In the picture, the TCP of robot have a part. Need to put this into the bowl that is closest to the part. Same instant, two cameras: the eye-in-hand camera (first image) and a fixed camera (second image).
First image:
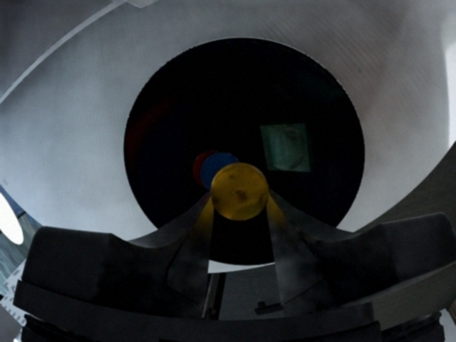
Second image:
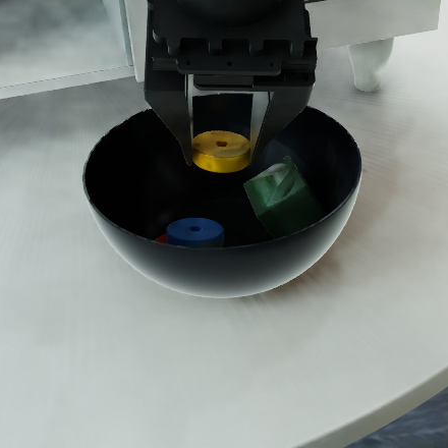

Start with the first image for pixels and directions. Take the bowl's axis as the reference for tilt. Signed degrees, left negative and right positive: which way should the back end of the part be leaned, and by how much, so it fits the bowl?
-6°

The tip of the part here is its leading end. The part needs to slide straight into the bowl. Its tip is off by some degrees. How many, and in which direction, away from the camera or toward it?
5 degrees, away from the camera.

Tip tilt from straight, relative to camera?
5° away from the camera.

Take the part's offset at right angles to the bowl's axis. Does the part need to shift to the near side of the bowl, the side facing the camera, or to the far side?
near

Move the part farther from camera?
No
